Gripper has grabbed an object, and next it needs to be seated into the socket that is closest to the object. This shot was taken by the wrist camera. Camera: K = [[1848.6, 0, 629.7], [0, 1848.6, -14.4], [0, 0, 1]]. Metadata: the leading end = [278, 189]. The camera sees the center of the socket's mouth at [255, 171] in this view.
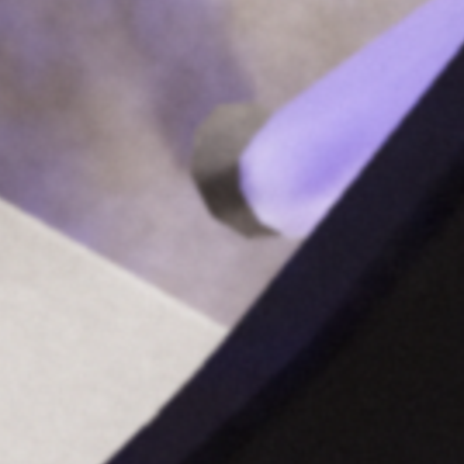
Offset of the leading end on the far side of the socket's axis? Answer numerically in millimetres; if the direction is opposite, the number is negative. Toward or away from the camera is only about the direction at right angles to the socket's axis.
-2
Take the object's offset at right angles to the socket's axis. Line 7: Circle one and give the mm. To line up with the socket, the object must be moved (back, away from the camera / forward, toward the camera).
Back, away from the camera, 2 mm
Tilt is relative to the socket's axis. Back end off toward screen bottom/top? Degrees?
Toward screen top, 3°
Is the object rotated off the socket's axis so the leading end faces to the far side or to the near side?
near side
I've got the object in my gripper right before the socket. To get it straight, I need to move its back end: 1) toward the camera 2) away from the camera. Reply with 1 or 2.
1
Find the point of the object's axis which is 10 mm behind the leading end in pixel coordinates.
[398, 115]
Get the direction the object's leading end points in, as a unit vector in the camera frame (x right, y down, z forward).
[-0.70, 0.42, 0.58]
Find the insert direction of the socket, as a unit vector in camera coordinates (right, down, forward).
[-0.69, 0.37, 0.62]
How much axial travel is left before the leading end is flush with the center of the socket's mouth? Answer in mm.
3 mm
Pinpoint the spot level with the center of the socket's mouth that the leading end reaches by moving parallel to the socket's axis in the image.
[241, 209]
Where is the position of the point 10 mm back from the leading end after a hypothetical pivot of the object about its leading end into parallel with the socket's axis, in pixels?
[397, 127]
